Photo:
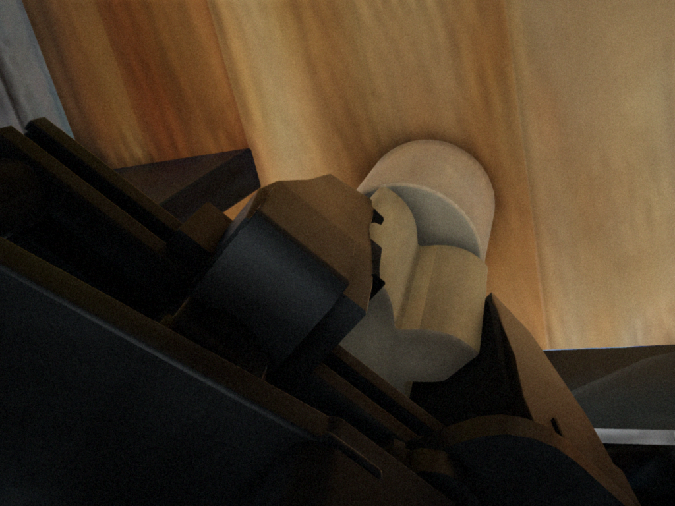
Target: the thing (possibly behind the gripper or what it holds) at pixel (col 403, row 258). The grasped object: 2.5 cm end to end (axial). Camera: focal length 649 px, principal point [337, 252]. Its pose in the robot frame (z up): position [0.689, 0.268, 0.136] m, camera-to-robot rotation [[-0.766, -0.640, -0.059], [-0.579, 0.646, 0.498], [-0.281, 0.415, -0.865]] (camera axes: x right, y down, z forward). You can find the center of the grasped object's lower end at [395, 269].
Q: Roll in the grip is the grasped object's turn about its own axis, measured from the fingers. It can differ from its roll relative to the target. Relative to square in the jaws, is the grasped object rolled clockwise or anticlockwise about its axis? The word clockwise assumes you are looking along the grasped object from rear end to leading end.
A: anticlockwise
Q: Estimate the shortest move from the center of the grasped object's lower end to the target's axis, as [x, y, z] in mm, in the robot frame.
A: [0.2, -1.9, 0.0]
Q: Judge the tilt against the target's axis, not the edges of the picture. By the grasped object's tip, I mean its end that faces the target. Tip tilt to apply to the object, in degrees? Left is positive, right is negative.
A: -4°
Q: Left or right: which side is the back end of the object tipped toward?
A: Right
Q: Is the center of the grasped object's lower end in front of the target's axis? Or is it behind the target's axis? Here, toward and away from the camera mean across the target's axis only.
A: behind
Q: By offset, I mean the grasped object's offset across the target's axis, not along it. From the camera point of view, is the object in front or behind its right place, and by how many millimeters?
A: Behind, 1.9 mm
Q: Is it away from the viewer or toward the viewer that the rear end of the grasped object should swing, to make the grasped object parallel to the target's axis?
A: toward
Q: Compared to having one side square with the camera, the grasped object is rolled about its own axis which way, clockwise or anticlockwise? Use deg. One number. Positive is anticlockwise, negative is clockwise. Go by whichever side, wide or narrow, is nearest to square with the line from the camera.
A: -23
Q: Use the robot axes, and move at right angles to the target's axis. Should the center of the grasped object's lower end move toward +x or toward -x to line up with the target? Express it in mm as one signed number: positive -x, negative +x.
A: -0.2
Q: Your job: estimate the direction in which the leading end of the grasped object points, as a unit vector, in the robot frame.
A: [0.08, -0.03, -1.00]
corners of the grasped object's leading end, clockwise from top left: [382, 182], [491, 266], [406, 345], [306, 272]
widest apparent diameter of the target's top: 158 px
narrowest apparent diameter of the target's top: 139 px
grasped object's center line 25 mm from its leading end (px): [368, 354]
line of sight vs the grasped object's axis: 32 deg
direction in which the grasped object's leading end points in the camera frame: [0.23, -0.49, 0.84]
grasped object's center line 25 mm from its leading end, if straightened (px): [360, 343]
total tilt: 5 deg
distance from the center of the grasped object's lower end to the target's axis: 1.9 mm
